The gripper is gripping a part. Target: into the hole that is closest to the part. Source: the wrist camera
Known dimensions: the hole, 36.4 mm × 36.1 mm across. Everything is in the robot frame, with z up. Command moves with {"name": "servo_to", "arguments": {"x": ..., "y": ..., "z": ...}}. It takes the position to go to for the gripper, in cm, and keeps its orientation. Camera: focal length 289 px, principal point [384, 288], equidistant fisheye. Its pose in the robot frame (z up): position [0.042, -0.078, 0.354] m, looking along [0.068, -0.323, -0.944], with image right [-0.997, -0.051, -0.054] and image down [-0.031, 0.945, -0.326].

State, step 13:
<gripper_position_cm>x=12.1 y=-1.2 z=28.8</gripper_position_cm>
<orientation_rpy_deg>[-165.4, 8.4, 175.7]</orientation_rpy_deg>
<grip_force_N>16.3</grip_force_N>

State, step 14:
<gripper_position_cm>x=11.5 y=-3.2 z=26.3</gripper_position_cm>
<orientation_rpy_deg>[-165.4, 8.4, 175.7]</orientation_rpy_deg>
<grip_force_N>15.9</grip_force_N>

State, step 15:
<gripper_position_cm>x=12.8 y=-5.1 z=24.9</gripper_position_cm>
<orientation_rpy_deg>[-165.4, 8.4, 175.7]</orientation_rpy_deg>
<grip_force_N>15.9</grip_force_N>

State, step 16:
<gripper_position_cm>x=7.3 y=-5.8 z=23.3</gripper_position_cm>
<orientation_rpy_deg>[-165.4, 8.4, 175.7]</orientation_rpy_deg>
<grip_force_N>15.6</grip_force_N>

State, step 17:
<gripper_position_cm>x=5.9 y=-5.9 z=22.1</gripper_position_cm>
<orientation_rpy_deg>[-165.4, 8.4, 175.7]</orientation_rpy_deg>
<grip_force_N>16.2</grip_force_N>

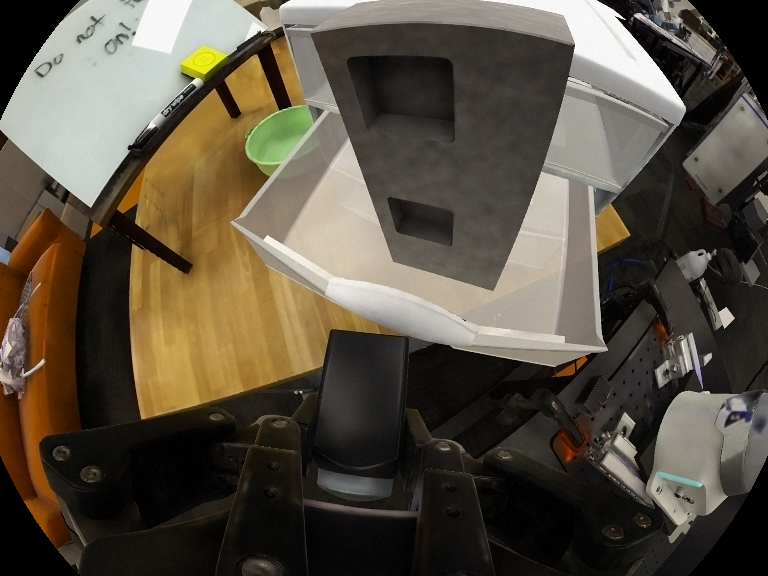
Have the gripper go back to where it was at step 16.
{"name": "servo_to", "arguments": {"x": 7.3, "y": -5.8, "z": 23.3}}
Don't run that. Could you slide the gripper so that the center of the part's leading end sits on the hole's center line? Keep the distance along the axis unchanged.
{"name": "servo_to", "arguments": {"x": 5.9, "y": -5.9, "z": 22.1}}
